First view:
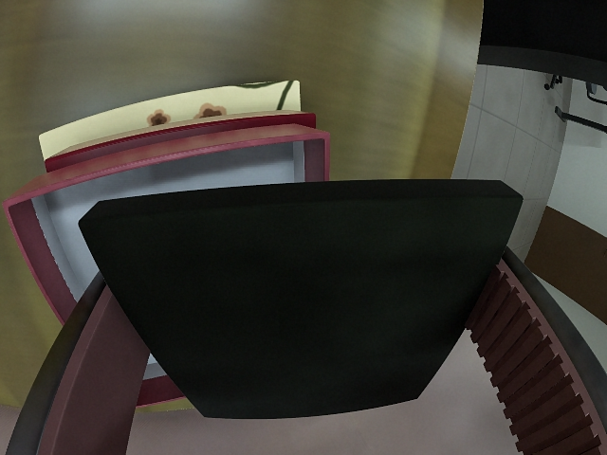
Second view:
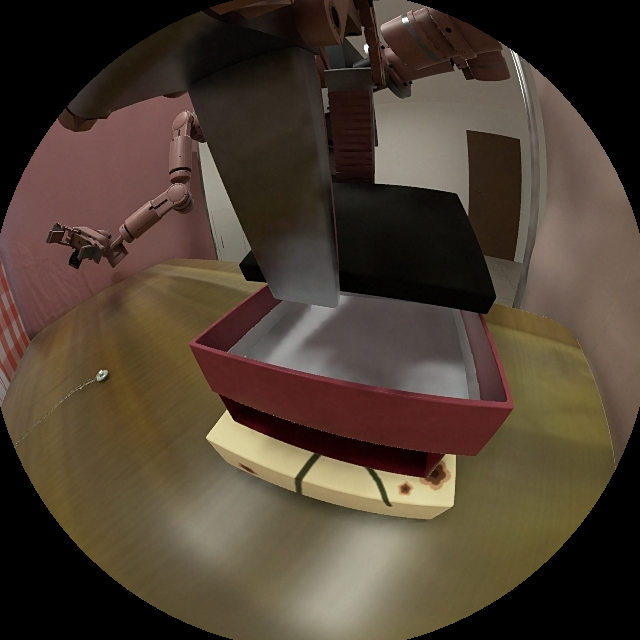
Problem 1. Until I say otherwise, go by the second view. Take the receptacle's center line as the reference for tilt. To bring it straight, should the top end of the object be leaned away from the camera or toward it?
Lean it 21 degrees away from the camera.
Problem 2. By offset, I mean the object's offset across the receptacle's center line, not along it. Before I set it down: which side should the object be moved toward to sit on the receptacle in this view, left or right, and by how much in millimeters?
Left, 5.9 millimeters
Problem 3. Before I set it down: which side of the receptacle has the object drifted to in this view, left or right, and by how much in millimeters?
Right, 5.9 millimeters
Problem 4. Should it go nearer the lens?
Yes
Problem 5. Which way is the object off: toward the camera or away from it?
Away from the camera, 24.9 mm.
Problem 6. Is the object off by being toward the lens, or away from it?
Away from the lens, 24.9 mm.
